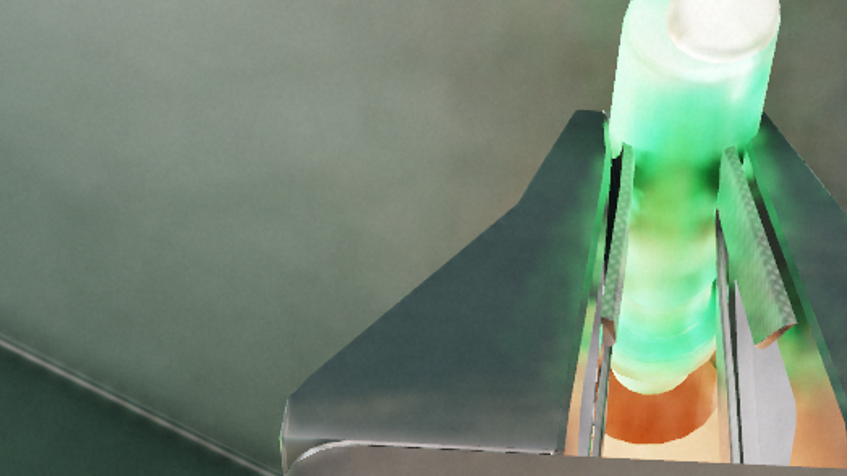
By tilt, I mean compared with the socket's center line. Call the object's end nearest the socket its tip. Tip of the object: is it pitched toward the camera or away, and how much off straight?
Away, 16.1°

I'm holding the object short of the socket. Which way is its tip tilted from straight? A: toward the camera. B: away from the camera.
B

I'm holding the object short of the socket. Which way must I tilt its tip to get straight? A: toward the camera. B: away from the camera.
A

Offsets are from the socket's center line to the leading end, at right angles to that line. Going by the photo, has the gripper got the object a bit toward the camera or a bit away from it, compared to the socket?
A bit away from the camera, 4.4 mm.

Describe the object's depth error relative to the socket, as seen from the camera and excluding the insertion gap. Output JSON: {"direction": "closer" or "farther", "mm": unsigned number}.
{"direction": "farther", "mm": 4.4}
